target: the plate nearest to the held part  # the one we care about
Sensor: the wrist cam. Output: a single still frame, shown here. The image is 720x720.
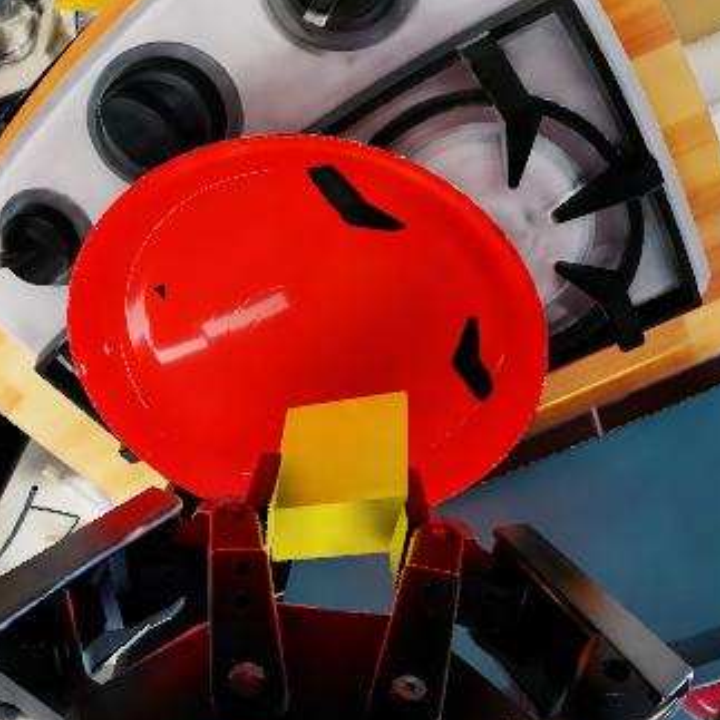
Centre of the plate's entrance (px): (297, 378)
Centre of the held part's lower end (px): (343, 430)
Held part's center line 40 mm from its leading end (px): (333, 531)
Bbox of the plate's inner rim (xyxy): [72, 142, 541, 522]
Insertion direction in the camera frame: [0.09, -0.74, 0.67]
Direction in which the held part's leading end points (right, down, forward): [0.07, -0.76, 0.64]
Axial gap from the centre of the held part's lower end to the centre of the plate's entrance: 28 mm
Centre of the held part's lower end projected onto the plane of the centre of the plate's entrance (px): (349, 376)
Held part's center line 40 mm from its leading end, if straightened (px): (331, 528)
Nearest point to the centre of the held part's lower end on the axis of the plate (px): (286, 431)

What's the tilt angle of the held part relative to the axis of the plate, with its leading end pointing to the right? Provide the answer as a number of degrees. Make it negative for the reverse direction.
-1

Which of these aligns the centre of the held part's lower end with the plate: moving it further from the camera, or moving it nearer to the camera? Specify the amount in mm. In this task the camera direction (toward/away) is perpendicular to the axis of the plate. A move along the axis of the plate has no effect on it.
Further, 5 mm

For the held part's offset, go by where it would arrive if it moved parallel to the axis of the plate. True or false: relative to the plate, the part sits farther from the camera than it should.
False
